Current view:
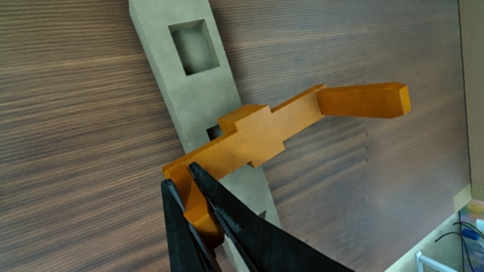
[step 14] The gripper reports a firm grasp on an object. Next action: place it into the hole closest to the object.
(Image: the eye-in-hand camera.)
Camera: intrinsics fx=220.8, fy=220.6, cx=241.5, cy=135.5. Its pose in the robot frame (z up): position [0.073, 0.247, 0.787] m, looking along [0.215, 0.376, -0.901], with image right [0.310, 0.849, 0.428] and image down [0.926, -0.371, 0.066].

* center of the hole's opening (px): (229, 143)
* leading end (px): (239, 130)
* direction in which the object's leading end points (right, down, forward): [-0.40, -0.13, 0.91]
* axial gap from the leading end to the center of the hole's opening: 1.9 mm
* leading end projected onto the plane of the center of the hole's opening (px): (238, 130)
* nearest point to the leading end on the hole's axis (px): (230, 143)
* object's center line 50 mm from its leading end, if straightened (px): (284, 135)
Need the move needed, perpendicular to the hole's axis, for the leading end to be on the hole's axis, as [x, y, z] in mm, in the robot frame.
[5.8, -8.9, 0.0]
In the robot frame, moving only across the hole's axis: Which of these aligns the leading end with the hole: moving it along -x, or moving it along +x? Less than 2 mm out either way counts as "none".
+x
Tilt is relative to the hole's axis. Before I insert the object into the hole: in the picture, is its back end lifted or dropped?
Dropped
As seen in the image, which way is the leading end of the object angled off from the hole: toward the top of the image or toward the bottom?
top
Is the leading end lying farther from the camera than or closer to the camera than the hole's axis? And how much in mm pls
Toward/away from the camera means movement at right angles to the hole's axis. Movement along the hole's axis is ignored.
farther, 4.6 mm
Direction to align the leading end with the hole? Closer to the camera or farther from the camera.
closer
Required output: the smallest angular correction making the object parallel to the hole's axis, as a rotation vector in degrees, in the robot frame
[-3, -3, 0]
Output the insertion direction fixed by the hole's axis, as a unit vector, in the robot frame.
[0.00, 0.00, -1.00]
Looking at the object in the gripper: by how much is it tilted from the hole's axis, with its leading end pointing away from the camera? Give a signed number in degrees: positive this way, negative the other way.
1
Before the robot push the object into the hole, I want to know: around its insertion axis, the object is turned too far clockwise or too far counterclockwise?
Too far counterclockwise
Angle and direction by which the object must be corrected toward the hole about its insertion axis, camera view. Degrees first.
6° clockwise
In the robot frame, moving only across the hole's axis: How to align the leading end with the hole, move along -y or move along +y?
-y
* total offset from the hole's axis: 10.6 mm
